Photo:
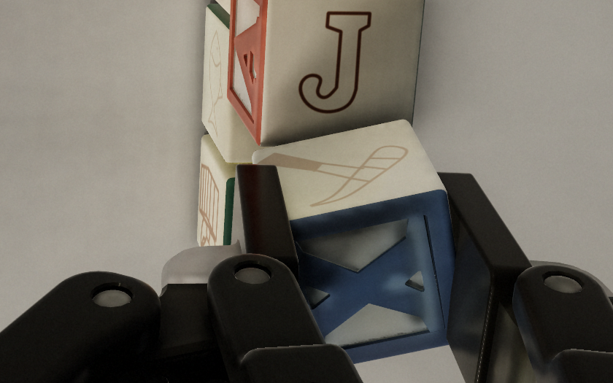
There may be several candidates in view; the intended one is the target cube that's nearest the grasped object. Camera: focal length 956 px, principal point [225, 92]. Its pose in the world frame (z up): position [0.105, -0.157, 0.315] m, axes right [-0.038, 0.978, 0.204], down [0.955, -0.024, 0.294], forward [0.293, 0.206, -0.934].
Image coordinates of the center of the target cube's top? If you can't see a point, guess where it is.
[292, 131]
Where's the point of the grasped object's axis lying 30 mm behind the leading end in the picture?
[370, 286]
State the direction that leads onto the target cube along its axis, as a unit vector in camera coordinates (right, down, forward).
[-0.20, -0.29, 0.93]
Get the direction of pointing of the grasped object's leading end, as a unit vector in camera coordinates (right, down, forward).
[-0.04, -0.35, 0.94]
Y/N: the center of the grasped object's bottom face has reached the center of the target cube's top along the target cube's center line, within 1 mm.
No
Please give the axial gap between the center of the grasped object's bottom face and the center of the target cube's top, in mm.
32.9 mm
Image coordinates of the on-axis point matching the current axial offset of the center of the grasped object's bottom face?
[339, 189]
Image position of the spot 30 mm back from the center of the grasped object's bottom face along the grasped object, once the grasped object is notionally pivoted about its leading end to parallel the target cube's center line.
[401, 275]
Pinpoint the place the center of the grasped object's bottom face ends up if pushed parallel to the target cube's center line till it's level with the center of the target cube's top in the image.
[295, 142]
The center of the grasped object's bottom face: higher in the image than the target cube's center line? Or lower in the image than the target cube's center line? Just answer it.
Lower
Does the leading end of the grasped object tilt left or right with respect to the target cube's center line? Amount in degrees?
Right, 10°
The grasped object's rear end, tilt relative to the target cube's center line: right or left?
Left
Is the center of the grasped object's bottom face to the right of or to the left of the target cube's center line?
Right
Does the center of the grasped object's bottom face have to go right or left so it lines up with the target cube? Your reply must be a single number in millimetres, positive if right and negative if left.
-0.8
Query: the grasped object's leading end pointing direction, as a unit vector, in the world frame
[-0.06, 0.17, -0.98]
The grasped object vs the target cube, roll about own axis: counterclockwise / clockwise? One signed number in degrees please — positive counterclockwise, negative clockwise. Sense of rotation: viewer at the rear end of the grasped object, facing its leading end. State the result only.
15
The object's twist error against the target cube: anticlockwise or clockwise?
The twist error is anticlockwise.
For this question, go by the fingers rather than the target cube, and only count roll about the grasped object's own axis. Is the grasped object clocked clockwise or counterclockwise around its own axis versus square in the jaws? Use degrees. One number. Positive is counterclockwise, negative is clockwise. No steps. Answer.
15
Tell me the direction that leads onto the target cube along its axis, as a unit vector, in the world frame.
[0.00, 0.00, -1.00]
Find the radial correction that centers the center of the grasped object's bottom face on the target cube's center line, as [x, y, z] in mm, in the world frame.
[-2.6, -0.9, 0.0]
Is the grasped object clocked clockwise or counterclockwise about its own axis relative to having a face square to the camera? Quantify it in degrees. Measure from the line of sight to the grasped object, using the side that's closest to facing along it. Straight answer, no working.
Clockwise, 6°
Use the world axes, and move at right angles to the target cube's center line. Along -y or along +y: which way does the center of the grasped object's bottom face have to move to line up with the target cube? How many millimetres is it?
-y, 0.9 mm
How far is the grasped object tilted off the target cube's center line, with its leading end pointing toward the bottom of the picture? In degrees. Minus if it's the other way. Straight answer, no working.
-3
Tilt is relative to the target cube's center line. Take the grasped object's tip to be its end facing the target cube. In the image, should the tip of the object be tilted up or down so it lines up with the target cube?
down
